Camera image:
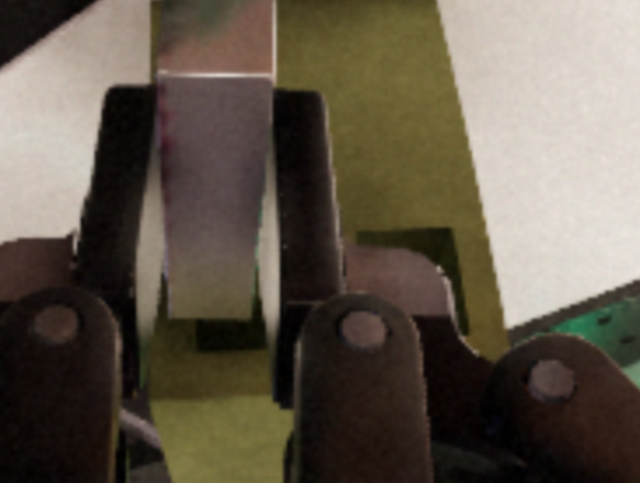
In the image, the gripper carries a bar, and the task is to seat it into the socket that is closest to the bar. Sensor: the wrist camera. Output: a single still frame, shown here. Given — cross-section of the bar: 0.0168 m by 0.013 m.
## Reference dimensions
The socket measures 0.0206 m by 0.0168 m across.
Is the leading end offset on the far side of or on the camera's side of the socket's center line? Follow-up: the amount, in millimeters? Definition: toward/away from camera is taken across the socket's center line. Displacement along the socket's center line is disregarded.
Far side, 1.9 mm

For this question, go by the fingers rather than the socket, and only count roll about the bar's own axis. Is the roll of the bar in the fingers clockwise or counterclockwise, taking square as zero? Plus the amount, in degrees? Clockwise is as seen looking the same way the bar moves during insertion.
Clockwise, 1°

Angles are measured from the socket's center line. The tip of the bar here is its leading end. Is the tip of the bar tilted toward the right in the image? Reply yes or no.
no

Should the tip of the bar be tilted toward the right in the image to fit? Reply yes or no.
yes

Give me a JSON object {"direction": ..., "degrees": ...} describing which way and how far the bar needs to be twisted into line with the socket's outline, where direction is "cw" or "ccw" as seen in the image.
{"direction": "ccw", "degrees": 4}

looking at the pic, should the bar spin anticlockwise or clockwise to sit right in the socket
anticlockwise

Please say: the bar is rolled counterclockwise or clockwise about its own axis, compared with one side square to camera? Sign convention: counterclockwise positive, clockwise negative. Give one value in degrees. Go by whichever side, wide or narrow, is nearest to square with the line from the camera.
-1

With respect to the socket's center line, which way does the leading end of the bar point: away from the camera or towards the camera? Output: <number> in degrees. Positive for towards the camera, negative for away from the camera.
1
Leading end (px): (211, 274)
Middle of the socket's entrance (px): (237, 292)
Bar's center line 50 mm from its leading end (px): (215, 68)
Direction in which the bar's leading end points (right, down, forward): [-0.01, 0.56, 0.83]
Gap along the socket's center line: 3.5 mm
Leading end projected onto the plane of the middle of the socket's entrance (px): (212, 284)
